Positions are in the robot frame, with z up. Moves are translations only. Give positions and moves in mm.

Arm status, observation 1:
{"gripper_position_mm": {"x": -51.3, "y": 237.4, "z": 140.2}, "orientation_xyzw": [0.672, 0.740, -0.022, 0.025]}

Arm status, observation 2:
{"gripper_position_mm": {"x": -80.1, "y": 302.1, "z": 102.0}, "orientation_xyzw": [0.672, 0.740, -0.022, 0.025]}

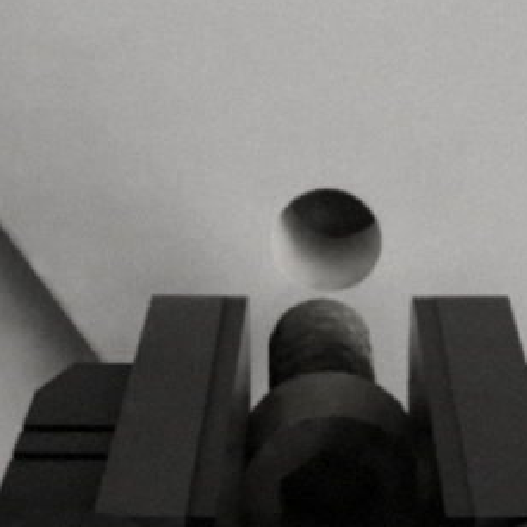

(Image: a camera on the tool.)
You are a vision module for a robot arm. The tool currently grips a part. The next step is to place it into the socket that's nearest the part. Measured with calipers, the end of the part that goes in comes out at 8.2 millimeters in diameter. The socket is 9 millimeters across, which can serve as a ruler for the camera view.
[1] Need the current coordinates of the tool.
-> {"x": -80.1, "y": 302.1, "z": 102.0}
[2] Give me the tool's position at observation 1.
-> {"x": -51.3, "y": 237.4, "z": 140.2}
